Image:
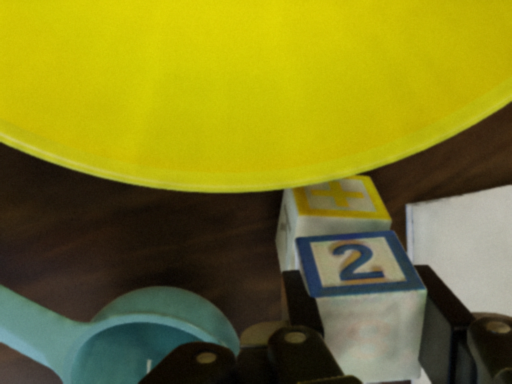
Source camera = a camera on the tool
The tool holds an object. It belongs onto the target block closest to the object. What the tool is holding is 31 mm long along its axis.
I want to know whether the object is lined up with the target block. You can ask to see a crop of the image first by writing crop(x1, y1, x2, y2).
crop(210, 154, 440, 384)
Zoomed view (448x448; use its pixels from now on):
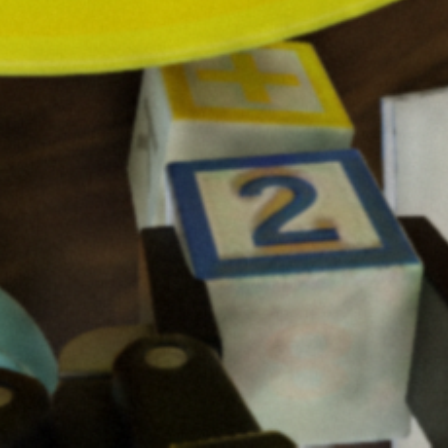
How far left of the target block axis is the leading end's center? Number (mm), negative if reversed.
-0.4
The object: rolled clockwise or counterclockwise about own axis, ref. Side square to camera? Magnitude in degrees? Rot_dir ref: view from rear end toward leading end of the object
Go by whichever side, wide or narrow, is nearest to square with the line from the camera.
15° clockwise
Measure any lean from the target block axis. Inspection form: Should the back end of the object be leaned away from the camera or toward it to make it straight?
The back end should be leaned 5° away from the camera.
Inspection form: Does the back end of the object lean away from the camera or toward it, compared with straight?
The back end leans 5° toward the camera.
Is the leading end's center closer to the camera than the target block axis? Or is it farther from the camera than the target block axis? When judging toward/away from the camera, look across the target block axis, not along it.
farther
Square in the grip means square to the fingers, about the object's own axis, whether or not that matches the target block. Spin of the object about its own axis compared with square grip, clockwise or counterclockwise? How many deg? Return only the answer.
3° counterclockwise
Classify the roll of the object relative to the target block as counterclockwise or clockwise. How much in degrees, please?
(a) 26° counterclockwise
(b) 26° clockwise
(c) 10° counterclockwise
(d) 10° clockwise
c
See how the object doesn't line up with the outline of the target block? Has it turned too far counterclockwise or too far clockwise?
counterclockwise
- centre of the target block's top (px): [247, 200]
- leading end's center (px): [261, 235]
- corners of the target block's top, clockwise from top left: [170, 118], [358, 127], [316, 274], [143, 268]
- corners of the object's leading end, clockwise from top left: [162, 160], [359, 143], [352, 304], [170, 320]
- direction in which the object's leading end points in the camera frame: [-0.05, -0.44, 0.90]
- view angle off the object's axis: 36°
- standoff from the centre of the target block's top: 6.3 mm
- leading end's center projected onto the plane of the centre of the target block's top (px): [253, 210]
